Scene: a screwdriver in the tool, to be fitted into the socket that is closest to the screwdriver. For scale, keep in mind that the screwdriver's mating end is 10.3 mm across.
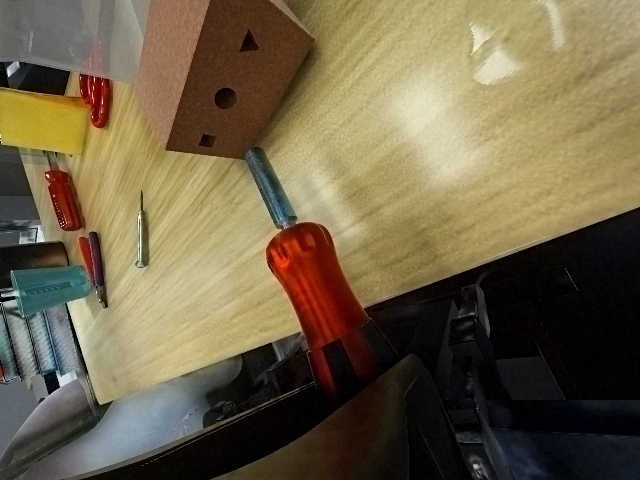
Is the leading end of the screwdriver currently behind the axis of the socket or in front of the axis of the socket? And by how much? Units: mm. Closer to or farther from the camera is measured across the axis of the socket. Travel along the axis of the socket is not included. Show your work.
Leading end at (254, 154), socket at (225, 98)
Gap along the axis ≈ 33.9 mm
Pushed straight in, it lands at (223, 106)
Its miss has a component of 5.0 px away from the viewer
Scale that way ≈ 1.8 px/mm
Offset = 5.0 / 1.8 = 2.8 mm
So: 2.8 mm behind
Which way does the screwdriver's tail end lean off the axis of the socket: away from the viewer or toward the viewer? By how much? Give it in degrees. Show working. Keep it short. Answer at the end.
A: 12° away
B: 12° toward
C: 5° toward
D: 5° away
If it were straight, the screwdriver would be seen about 53° from end-on
It's seen about 48° from end-on
Its tail end leans 53 - 48 = 5° toward the viewer, so its leading end points away from the viewer
So: C
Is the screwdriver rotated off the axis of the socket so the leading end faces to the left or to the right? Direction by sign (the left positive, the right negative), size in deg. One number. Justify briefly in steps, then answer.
Leading end at (254, 154)
50 mm back along its center line: (296, 242)
If it were straight, that would be at (308, 238)
The difference has a component of 11.9 px to the left
At about 2.33 px/mm, that's 11.9 / 2.33 = 5.1 mm
Its tail end leans asin(5.1 / 50) = 6° that way, so its leading end points to the right
So: -6
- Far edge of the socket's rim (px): (231, 107)
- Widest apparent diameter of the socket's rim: 23 px
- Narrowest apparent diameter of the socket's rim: 21 px
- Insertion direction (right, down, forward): [-0.53, -0.82, 0.21]
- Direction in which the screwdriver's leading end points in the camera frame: [-0.43, -0.85, 0.30]
